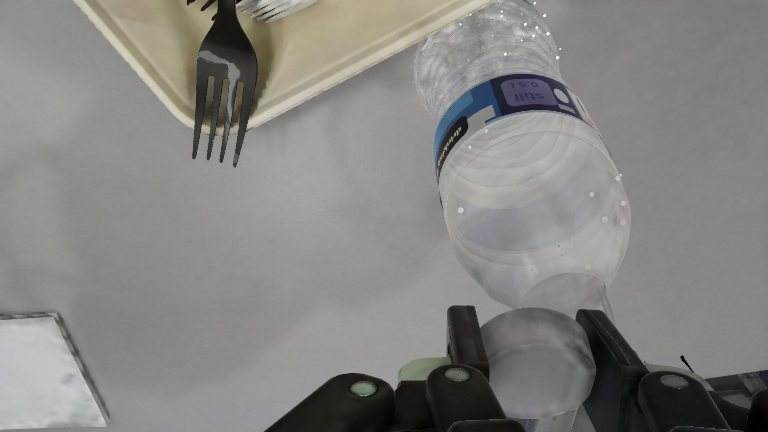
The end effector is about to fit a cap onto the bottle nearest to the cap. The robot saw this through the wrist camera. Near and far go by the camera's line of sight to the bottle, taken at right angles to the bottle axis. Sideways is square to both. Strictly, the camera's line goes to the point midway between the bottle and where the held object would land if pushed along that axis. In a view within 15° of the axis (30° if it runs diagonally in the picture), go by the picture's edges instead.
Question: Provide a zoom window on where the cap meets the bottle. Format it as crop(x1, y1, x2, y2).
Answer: crop(320, 82, 670, 432)
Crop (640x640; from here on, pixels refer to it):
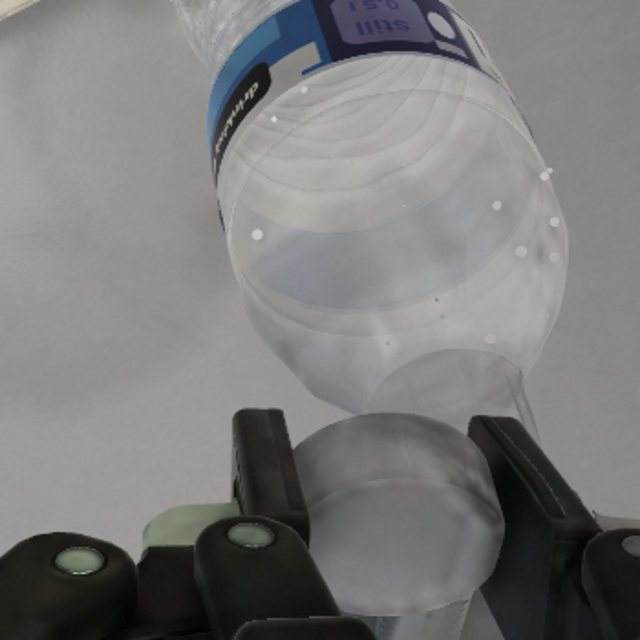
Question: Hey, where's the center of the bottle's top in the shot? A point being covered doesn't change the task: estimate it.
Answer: (462,447)
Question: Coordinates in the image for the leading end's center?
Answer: (380,483)
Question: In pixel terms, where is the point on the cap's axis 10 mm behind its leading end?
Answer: (390,541)
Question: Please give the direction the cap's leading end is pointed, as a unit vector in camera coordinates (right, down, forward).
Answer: [0.04, -0.61, 0.79]
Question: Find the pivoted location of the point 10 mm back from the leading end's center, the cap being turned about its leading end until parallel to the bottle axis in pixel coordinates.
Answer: (395,541)
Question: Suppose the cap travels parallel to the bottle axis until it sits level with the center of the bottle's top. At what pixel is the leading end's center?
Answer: (363,418)
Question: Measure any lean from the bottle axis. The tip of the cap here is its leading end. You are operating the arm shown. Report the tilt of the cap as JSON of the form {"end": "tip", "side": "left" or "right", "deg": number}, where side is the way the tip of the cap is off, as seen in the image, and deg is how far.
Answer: {"end": "tip", "side": "right", "deg": 3}
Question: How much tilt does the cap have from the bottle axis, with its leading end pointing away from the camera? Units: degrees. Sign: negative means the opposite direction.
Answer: 2
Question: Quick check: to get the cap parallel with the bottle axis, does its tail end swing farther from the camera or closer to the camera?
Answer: Farther
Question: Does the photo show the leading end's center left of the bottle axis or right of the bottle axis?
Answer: Left
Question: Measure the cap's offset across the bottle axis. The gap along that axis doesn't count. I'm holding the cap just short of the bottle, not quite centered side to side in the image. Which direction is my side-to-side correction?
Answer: Rightward.
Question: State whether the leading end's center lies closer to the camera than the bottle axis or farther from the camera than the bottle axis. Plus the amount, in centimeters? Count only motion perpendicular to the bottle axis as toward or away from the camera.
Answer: 1.19 cm closer
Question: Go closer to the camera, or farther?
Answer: Farther.
